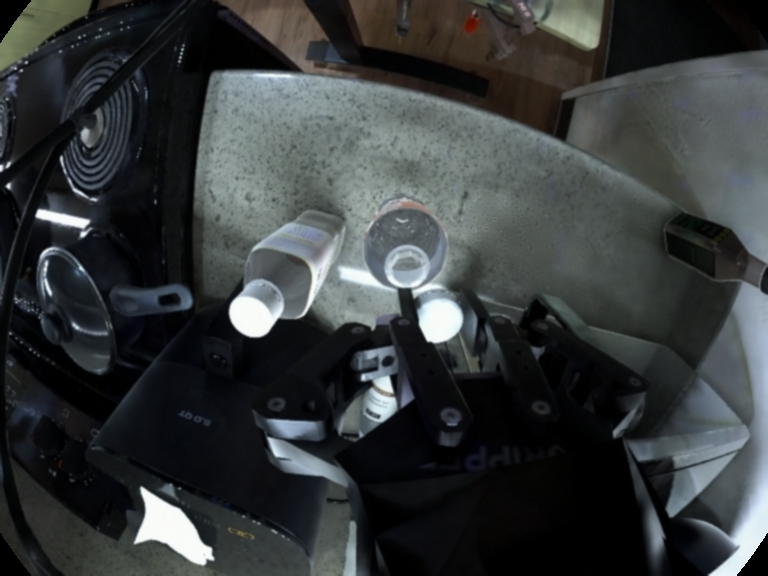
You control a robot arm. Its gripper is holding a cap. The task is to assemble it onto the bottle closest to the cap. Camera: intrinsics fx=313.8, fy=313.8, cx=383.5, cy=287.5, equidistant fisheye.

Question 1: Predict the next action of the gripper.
Swing the cap's back end 3° left and 3° toward the camera, pivoting on its leading end. Move the cap 11 mm left and 14 mm toward the camera. Then push it straight on.
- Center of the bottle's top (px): [407, 272]
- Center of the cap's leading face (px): [434, 311]
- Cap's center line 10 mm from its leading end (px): [437, 320]
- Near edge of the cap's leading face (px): [430, 288]
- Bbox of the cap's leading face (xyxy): [408, 287, 459, 332]
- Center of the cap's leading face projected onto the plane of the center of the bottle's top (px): [429, 289]
